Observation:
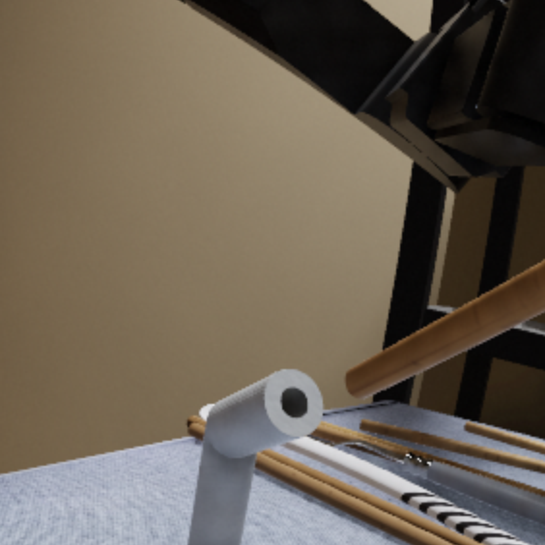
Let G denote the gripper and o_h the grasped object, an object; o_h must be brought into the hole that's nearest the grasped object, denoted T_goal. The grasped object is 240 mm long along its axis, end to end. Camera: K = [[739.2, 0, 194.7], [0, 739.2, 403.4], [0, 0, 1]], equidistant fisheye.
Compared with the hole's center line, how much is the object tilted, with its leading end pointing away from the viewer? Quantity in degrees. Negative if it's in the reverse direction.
-2
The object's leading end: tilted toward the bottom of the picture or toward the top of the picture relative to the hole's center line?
down
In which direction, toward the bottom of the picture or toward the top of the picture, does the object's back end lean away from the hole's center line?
up
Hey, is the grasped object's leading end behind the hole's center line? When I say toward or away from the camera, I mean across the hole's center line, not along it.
no
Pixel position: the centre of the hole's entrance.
(294, 402)
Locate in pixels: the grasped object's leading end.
(356, 384)
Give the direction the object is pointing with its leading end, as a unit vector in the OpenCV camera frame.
[-0.41, 0.28, 0.87]
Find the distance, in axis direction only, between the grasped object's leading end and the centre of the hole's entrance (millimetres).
29 mm
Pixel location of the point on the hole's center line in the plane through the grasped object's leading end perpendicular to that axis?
(370, 370)
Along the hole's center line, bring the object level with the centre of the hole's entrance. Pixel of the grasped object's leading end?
(281, 414)
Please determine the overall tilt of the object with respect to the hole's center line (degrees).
4°
